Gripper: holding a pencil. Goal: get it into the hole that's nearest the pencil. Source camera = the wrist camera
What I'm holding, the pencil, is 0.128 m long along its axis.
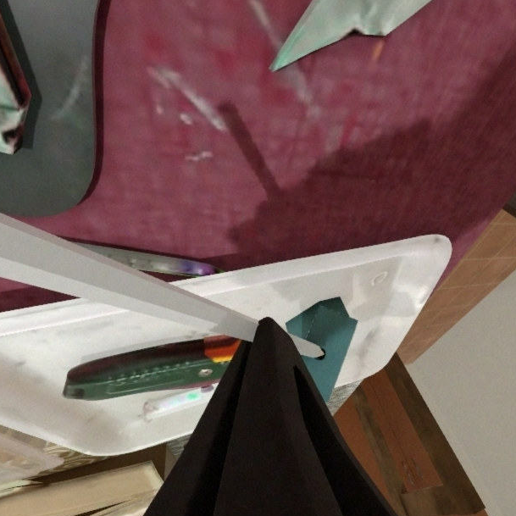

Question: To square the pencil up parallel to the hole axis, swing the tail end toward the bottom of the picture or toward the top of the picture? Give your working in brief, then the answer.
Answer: Leading end at (322,353)
50 mm back along its center line: (283,340)
If it were straight, that would be at (309,349)
The difference has a component of 9.5 px toward the top of the picture
At about 3.01 px/mm, that's 9.5 / 3.01 = 3.2 mm
Its tail end leans asin(3.2 / 50) = 4° that way, so its leading end points toward the bottom of the picture
Final answer: Down
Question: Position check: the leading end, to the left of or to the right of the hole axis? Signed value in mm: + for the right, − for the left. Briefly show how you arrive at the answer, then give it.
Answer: Leading end at (322,353), hole at (319,353)
Gap along the axis ≈ 3.5 mm
Pushed straight in, it lands at (323,354)
Its miss has a component of 4.3 px to the right
Scale that way ≈ 1.84 px/mm
Offset = 4.3 / 1.84 = 2.3 mm
Final answer: 2.3
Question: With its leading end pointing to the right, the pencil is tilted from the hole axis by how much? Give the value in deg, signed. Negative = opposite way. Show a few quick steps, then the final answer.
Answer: Leading end at (322,353)
50 mm back along its center line: (283,340)
If it were straight, that would be at (309,349)
The difference has a component of 27.0 px to the left
At about 2.84 px/mm, that's 27.0 / 2.84 = 9.5 mm
Its tail end leans asin(9.5 / 50) = 11° that way, so its leading end points to the right
Final answer: 11
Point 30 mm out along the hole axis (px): (311,351)
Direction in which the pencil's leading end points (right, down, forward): [0.33, 0.38, 0.86]
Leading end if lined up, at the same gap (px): (318,353)
